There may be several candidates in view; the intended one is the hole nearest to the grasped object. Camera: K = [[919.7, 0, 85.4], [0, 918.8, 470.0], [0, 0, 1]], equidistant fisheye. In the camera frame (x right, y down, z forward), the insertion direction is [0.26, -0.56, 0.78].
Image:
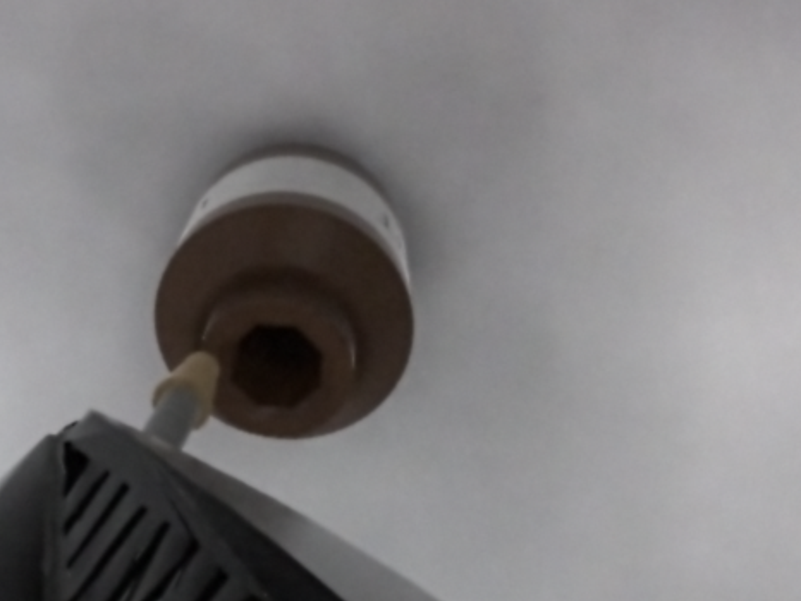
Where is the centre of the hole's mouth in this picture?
(274, 372)
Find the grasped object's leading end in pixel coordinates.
(204, 363)
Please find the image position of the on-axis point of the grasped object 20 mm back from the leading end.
(167, 430)
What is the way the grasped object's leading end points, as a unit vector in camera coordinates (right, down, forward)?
[0.33, -0.48, 0.81]
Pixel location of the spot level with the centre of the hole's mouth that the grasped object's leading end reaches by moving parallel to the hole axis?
(211, 343)
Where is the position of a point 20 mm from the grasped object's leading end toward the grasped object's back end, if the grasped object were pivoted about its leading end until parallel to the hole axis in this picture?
(178, 444)
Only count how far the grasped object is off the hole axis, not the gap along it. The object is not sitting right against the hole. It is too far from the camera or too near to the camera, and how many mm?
Too near to the camera, by 1.8 mm.
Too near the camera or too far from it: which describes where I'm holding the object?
Too near the camera.
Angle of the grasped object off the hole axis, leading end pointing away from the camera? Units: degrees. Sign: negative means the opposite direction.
+4
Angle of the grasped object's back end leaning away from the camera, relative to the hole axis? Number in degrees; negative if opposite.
-4
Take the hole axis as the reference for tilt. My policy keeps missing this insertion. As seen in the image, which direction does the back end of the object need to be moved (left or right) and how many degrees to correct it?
Right, 4 degrees
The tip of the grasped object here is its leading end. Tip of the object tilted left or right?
Right
